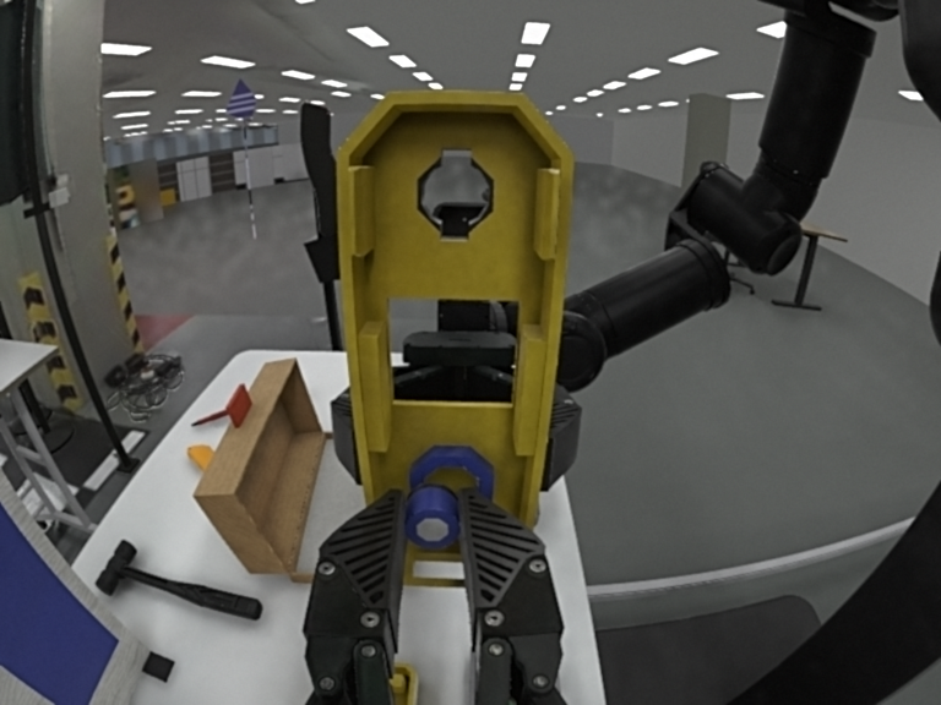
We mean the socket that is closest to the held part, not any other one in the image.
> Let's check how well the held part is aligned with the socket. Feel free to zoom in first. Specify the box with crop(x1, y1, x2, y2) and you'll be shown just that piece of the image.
crop(370, 400, 540, 570)
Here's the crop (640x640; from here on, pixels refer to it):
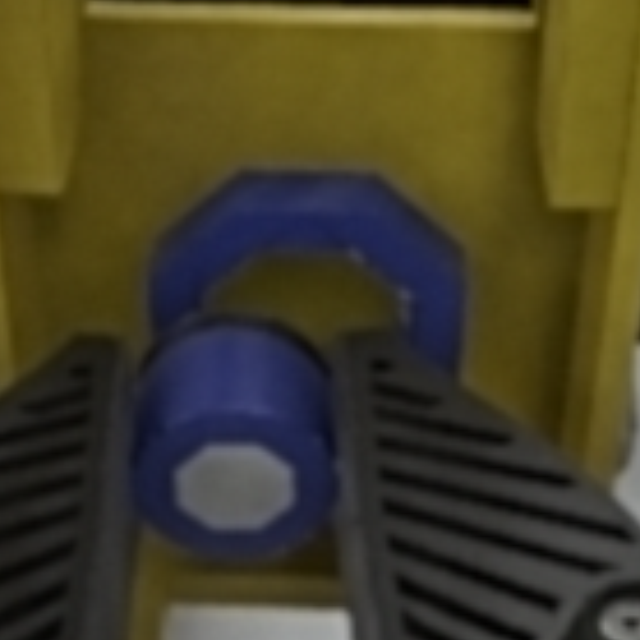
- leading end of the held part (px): [232, 374]
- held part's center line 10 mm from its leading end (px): [233, 430]
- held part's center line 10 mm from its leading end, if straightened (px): [227, 434]
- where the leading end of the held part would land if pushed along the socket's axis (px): [234, 360]
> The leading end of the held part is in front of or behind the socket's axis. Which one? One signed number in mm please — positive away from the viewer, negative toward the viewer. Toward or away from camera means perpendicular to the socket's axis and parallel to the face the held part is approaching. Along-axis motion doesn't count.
4
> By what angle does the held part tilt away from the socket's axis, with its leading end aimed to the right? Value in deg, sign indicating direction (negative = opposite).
-4
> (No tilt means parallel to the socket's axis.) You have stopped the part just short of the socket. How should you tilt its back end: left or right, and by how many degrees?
Left, 4°
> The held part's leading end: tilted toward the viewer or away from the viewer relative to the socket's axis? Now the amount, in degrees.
4° away
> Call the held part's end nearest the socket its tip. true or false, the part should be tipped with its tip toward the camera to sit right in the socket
true
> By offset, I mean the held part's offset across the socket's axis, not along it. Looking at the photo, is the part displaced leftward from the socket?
Yes
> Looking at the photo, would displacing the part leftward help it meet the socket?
No
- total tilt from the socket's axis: 6°
